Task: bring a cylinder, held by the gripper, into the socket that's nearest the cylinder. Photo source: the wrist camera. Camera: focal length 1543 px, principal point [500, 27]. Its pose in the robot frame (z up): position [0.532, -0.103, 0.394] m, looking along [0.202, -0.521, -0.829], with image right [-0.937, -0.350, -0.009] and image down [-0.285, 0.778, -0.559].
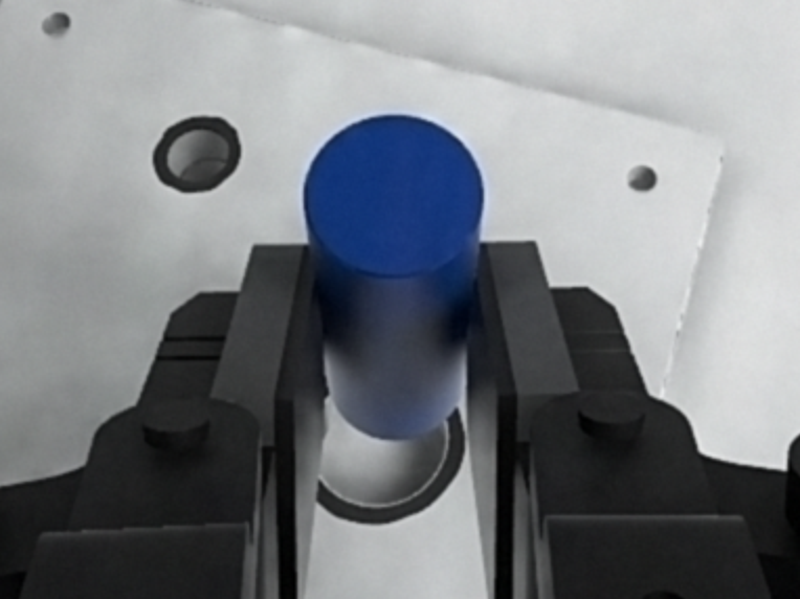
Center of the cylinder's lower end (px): [396, 373]
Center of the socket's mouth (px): [378, 438]
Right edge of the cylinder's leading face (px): [464, 359]
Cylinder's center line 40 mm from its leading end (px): [394, 234]
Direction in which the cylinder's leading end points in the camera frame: [-0.05, 0.52, 0.85]
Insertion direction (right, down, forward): [0.01, 0.56, 0.83]
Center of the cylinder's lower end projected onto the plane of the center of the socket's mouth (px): [406, 432]
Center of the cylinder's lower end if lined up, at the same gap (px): [365, 380]

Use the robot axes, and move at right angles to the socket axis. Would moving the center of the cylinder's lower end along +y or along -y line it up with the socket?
+y

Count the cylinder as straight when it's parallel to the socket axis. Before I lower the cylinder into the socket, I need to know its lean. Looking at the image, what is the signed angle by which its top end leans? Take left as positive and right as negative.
-2.8°

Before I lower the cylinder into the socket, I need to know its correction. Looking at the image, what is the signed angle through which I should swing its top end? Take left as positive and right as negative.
2.8°

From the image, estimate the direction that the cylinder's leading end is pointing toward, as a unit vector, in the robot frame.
[0.07, -0.02, -1.00]

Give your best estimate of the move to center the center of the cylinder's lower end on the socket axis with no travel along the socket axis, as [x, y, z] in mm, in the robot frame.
[3.0, 2.0, 0.0]

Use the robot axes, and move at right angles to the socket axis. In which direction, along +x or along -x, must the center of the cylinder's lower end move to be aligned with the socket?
+x

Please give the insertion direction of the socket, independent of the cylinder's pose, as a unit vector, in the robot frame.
[0.00, 0.00, -1.00]

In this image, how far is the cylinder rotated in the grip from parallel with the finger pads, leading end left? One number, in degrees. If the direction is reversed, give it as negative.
-0.4

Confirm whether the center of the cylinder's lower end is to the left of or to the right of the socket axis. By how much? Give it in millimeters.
Right, 4 mm

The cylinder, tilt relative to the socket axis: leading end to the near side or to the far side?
Far side
